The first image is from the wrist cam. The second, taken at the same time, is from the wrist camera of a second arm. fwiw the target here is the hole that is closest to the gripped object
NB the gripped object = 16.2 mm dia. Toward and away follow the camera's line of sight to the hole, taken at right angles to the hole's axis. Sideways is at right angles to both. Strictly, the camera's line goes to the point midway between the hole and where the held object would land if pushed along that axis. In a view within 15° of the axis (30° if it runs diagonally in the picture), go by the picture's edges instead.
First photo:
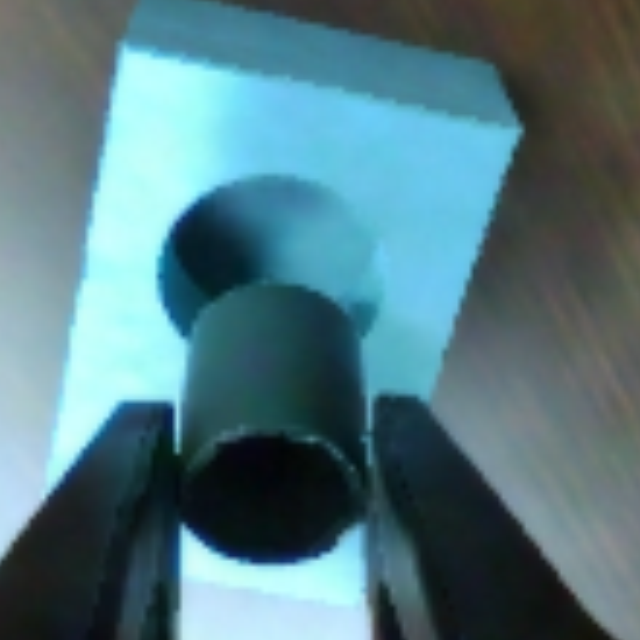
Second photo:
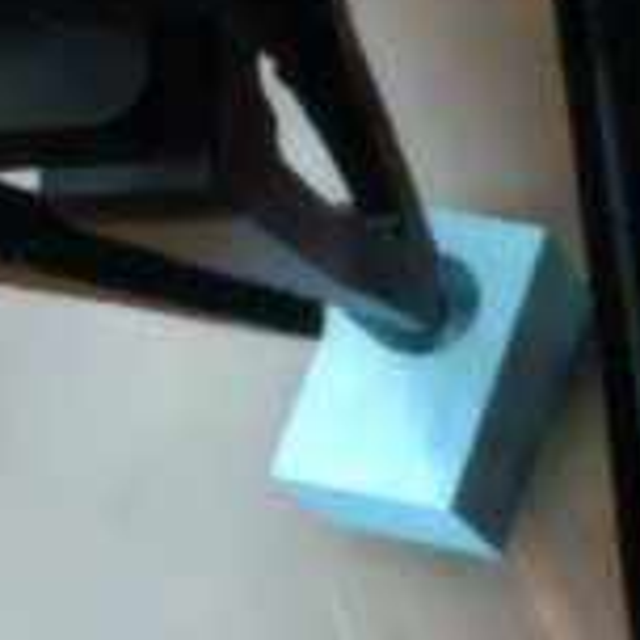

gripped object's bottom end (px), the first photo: (275, 349)
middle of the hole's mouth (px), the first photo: (272, 280)
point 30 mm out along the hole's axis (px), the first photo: (266, 484)
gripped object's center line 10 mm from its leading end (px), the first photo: (273, 422)
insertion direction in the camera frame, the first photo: [0.00, -0.45, 0.89]
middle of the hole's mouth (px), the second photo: (424, 303)
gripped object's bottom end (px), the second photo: (409, 312)
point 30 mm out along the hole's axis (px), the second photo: (314, 173)
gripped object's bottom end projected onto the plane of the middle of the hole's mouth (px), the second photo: (422, 327)
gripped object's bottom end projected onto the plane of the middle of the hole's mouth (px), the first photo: (275, 326)
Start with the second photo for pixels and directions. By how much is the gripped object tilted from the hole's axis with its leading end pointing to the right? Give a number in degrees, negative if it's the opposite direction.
3.7
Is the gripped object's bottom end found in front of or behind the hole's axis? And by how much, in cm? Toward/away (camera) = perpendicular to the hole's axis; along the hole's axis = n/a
in front, 0.40 cm
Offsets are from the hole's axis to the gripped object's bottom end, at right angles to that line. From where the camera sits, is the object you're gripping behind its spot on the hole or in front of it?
In front
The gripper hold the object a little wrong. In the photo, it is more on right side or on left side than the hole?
Left side
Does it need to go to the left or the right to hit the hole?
right
